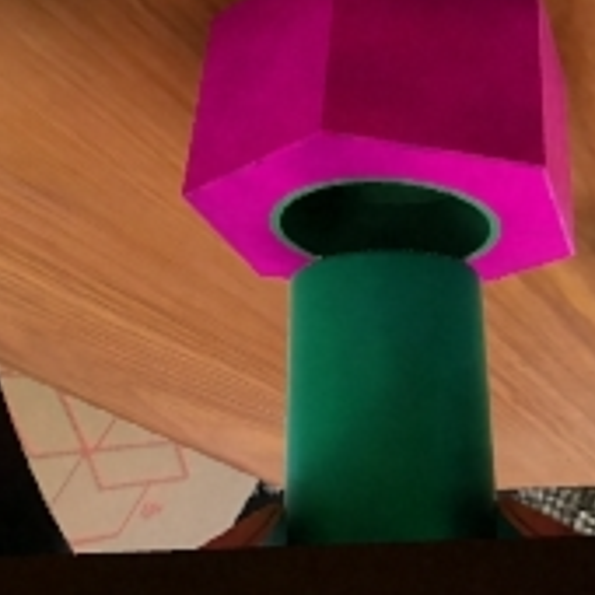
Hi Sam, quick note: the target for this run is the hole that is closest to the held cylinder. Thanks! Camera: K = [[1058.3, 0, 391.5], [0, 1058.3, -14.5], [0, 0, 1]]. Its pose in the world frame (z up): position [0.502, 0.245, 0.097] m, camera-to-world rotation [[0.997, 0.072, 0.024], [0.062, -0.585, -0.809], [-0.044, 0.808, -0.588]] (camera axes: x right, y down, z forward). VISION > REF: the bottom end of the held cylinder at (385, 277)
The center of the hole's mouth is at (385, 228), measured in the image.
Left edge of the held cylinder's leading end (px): (290, 278)
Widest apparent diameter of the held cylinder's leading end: 190 px
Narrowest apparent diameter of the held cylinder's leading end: 55 px
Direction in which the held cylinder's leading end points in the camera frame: [-0.02, -0.85, 0.52]
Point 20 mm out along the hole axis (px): (378, 362)
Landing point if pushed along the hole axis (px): (387, 252)
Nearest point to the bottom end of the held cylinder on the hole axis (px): (383, 255)
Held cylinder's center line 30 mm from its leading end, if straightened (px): (375, 485)
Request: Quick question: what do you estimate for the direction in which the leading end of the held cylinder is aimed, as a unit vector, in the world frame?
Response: [-0.07, 0.07, -0.99]
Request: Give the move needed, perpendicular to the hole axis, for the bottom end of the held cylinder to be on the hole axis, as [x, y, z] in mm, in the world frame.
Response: [-0.9, 9.0, 0.0]
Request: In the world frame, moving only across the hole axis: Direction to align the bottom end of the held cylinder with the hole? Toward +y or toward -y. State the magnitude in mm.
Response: +y, 9.0 mm
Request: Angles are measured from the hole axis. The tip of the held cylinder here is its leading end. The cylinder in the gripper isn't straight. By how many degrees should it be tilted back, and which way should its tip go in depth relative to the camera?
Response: 4°, tip away from the camera
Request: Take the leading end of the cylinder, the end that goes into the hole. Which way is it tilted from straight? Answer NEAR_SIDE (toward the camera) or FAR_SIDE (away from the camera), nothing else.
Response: NEAR_SIDE
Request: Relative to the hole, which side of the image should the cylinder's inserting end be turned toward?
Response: Right
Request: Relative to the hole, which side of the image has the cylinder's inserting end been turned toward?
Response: Left
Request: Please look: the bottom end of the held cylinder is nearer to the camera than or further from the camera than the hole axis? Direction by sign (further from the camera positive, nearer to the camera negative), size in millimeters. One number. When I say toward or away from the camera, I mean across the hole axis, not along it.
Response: +9.1
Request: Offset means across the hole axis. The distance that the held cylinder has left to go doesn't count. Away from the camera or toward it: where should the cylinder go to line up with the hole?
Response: Toward it
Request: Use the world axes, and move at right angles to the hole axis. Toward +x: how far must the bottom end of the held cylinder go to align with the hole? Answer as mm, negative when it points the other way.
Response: -0.9
